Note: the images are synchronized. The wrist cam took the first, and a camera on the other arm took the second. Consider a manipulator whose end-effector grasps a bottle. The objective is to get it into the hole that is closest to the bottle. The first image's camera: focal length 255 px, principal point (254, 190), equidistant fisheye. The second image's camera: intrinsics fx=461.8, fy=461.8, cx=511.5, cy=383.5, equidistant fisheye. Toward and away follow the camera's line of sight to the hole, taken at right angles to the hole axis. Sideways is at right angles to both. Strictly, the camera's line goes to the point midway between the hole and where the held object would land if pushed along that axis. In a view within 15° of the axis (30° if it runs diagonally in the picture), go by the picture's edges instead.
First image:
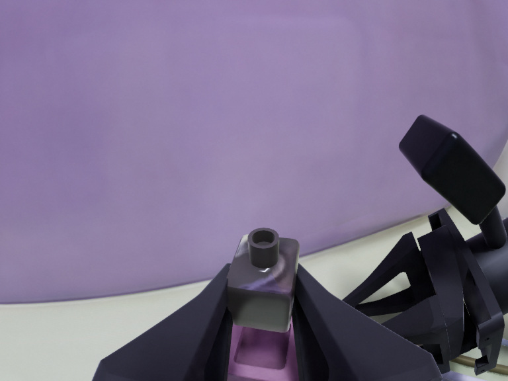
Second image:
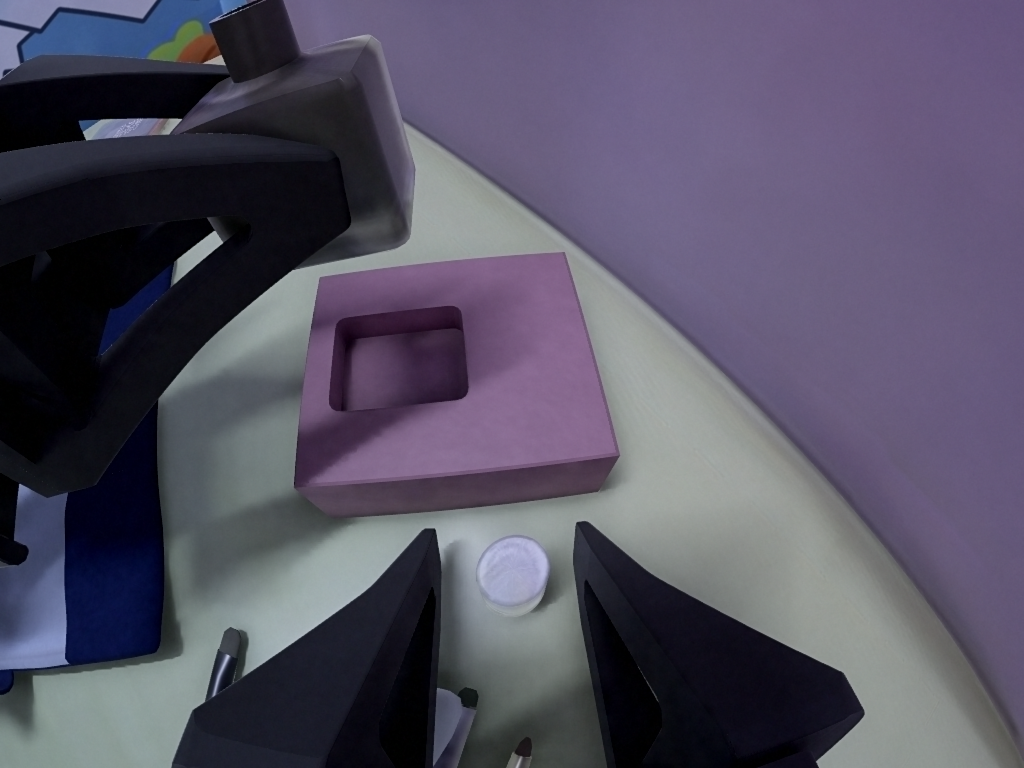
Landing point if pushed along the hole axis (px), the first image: (263, 347)
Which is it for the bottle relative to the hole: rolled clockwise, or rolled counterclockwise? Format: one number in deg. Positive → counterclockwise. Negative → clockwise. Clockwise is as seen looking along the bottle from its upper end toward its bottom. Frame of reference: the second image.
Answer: -1
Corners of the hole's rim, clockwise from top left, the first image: (245, 315), (291, 321), (285, 370), (232, 362)
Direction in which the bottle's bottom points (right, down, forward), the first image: [0.01, 0.86, 0.52]
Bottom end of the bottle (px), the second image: (333, 220)
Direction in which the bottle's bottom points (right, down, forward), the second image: [0.06, 0.50, 0.86]
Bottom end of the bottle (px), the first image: (265, 302)
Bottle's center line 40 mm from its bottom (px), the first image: (267, 241)
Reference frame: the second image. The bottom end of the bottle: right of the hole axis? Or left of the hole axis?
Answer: Left
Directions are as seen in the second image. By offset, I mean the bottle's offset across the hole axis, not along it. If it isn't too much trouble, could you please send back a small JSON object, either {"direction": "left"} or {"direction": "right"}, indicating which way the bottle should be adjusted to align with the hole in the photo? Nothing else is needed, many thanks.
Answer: {"direction": "right"}
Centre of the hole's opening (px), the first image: (264, 341)
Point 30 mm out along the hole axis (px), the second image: (371, 275)
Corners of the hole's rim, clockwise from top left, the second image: (336, 318), (461, 304), (469, 399), (327, 413)
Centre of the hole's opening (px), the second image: (396, 355)
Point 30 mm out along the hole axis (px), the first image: (265, 315)
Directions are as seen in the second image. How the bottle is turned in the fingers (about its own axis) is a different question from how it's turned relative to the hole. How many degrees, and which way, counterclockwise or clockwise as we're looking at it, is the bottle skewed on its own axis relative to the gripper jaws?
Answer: 12 degrees clockwise
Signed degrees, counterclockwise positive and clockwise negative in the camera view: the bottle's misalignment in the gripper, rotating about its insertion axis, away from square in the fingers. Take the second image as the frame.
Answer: -12°
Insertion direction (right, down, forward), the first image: [0.01, 0.89, 0.45]
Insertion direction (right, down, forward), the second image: [-0.02, 0.52, 0.86]
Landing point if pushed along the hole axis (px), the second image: (381, 358)
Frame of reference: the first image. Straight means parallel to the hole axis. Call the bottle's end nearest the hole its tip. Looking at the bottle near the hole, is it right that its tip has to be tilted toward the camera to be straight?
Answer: Yes
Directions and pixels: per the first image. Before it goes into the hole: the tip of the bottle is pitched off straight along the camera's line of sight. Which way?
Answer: Away from the lens
